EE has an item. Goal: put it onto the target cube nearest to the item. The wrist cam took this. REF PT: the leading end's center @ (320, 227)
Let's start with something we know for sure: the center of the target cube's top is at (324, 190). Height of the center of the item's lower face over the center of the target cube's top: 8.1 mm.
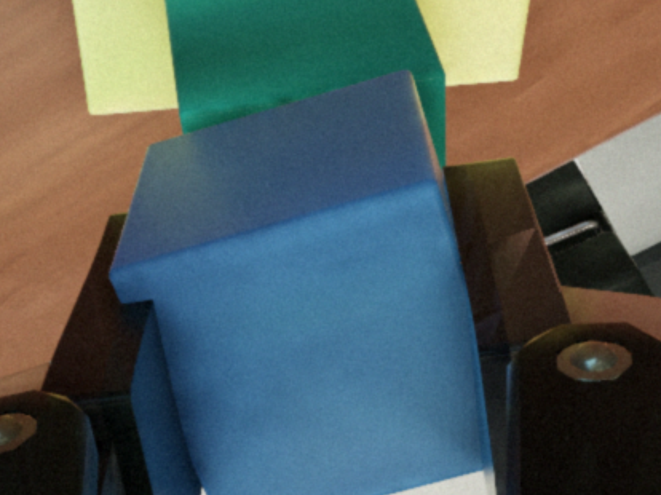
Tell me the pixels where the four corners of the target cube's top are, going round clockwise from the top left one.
(177, 113), (448, 70), (449, 256), (214, 297)
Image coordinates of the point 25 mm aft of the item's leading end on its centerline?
(321, 349)
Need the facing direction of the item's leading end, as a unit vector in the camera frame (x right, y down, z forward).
[-0.03, -0.43, 0.90]
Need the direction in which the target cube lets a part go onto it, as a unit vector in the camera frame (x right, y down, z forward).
[-0.18, -0.67, 0.72]
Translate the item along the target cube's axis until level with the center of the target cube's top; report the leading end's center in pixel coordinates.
(308, 179)
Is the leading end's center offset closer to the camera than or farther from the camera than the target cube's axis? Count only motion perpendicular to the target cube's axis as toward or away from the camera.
closer
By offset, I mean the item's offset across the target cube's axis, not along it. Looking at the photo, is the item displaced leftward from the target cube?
Yes
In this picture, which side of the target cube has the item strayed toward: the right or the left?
It has strayed toward the left.
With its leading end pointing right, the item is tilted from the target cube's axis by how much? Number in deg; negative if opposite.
+5
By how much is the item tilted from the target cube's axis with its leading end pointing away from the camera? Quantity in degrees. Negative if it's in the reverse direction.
+19
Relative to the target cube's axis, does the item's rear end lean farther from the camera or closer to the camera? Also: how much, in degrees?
closer, 19°
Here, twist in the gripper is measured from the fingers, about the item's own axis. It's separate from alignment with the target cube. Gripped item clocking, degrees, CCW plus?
+9°
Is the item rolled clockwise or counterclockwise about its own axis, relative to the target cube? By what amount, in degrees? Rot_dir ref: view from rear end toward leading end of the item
counterclockwise, 12°
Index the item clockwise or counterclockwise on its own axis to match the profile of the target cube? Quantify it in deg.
clockwise, 12°
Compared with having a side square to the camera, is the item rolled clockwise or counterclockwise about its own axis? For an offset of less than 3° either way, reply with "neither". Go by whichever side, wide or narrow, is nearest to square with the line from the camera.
counterclockwise
